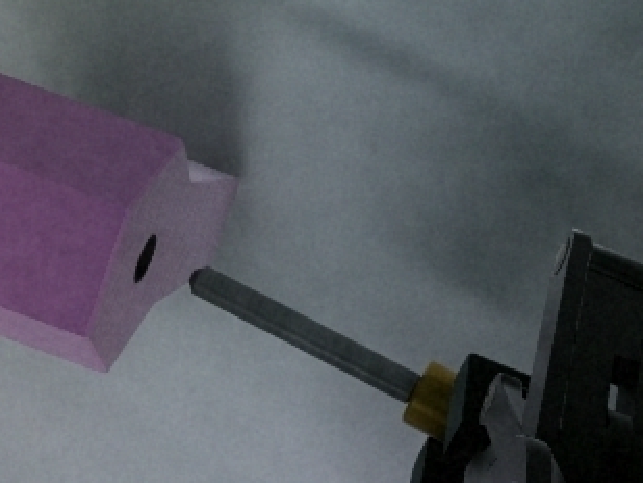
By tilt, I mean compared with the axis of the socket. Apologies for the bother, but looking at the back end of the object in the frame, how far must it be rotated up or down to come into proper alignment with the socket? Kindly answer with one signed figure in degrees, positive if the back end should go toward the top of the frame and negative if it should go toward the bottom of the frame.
+7.0°
